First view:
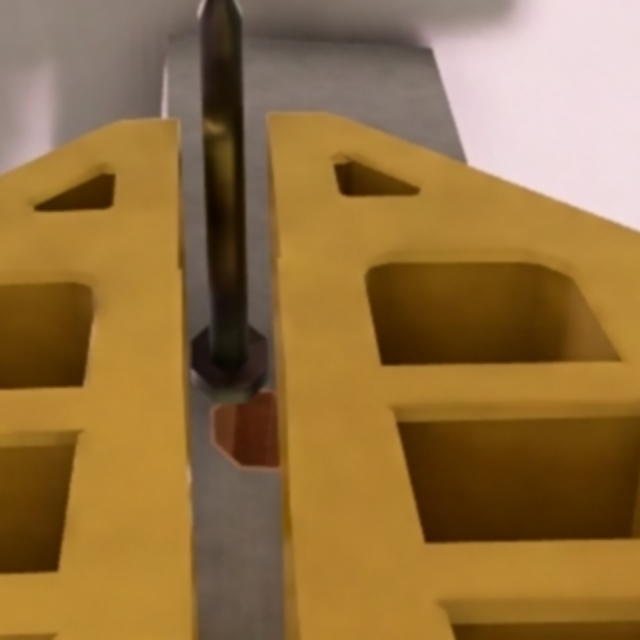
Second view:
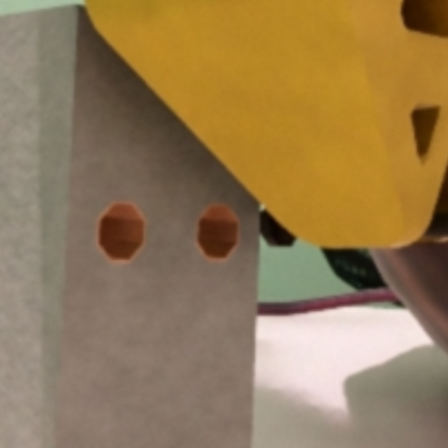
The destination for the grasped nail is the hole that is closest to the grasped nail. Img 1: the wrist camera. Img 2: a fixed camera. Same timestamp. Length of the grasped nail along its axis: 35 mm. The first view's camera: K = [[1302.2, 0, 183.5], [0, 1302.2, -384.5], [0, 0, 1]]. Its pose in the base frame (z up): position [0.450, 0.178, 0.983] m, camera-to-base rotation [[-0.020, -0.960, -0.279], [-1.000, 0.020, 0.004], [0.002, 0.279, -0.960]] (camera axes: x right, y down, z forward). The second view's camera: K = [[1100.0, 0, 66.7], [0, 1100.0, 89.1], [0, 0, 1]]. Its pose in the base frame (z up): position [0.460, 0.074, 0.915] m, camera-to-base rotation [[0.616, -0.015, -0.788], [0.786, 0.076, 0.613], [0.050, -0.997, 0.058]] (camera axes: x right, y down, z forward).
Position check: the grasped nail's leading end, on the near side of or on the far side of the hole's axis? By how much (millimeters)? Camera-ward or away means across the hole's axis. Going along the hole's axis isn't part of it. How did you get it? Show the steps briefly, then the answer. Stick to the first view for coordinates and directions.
The first view: leading end at (229, 368), hole at (257, 428)
The second view: leading end at (275, 223), hole at (217, 232)
Let g be the gap along the axis, d the offset away from the first view's camera, and s the offset to the right in the first view
s ≈ -2.4 mm
In the first view it looks 3.4 mm out along the axis: 0.67 g + 0.74 d + 0.01 s = 3.4
In the second view it looks -2.0 mm across the axis (down is positive): 1.0 d - 0.03 s = -2.0
Solving: g = 7.4 mm, d = -2.1 mm
Answer: near side, 2.1 mm
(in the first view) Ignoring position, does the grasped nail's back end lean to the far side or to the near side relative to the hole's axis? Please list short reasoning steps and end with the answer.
Leading end at (229, 368)
30 mm back along its center line: (220, 27)
If it were straight, that would be at (261, 6)
The difference has a component of 22.9 px to the near side
At about 8.73 px/mm, that's 22.9 / 8.73 = 2.6 mm
Its back end leans asin(2.6 / 30) = 5° that way, so its leading end points to the far side
Answer: near side
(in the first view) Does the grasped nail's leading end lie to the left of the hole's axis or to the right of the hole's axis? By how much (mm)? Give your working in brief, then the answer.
Leading end at (229, 368), hole at (257, 428)
Gap along the axis ≈ 7.3 mm
Pushed straight in, it lands at (223, 446)
Its miss has a component of 32.2 px left
Scale that way ≈ 13.48 px/mm
Offset = 32.2 / 13.48 = 2.4 mm
Answer: left, 2.4 mm
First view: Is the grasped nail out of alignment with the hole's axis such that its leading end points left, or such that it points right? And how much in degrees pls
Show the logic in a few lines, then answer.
Leading end at (229, 368)
30 mm back along its center line: (220, 27)
If it were straight, that would be at (261, 6)
The difference has a component of 38.2 px left
At about 15.37 px/mm, that's 38.2 / 15.37 = 2.5 mm
Its back end leans asin(2.5 / 30) = 5° that way, so its leading end points right
Answer: right, 5°
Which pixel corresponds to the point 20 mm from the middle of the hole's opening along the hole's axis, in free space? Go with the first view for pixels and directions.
(278, 207)
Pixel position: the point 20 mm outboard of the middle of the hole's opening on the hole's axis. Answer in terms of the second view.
(339, 248)
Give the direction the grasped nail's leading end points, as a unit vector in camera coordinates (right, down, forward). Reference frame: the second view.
[-0.63, 0.09, 0.77]
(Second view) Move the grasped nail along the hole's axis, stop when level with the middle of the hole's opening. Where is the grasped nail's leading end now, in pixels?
(234, 218)
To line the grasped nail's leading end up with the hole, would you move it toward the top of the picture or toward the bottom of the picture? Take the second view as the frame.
down
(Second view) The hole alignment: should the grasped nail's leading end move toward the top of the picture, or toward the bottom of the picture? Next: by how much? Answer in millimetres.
down, 1.9 mm
